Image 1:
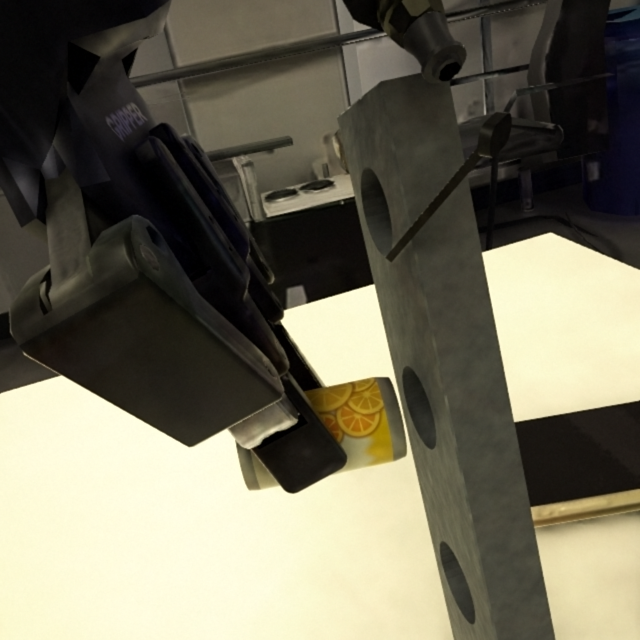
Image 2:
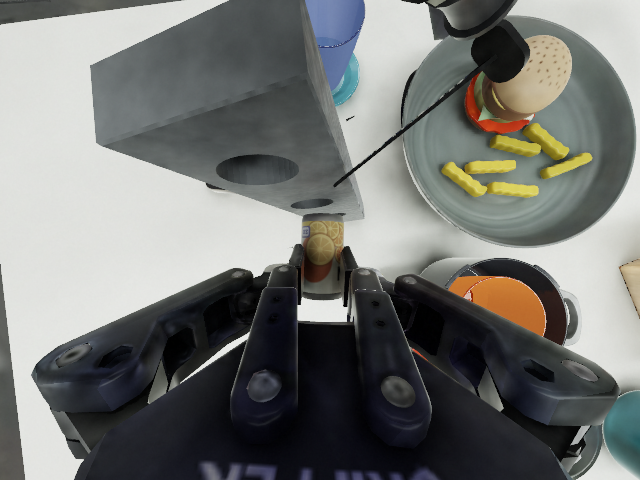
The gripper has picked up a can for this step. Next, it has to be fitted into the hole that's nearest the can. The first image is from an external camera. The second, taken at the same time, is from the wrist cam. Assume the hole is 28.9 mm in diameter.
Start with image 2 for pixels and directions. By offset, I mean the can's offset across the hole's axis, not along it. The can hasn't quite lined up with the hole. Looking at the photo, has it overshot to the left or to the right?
It has overshot to the right.
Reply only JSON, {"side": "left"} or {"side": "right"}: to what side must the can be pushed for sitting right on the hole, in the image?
{"side": "left"}
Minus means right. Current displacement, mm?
-6.1 mm
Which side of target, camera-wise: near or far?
Near.
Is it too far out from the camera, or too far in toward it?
Too far in toward the camera, 3.4 mm.
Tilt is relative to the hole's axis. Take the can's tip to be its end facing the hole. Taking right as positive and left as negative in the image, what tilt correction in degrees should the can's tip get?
-8°
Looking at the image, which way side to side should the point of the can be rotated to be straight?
Left
